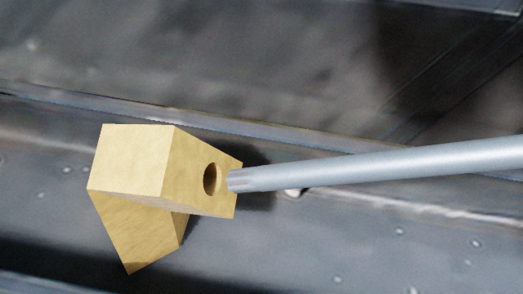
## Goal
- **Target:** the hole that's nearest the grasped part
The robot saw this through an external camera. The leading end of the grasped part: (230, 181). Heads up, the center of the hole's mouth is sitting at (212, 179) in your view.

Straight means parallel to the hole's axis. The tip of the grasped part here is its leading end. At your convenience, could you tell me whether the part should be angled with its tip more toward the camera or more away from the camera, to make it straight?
Toward
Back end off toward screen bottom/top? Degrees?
Toward screen top, 8.9°
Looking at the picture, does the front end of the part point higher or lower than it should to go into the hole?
lower
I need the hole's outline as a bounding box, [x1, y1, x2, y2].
[202, 162, 221, 196]
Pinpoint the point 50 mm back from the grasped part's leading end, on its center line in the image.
(376, 167)
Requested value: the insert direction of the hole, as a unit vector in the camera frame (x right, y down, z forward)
[-0.89, -0.04, 0.46]
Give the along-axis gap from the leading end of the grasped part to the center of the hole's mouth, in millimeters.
7 mm
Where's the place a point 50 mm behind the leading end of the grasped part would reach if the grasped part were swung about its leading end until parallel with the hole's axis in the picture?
(378, 194)
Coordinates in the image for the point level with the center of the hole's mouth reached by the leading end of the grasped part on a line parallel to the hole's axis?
(213, 180)
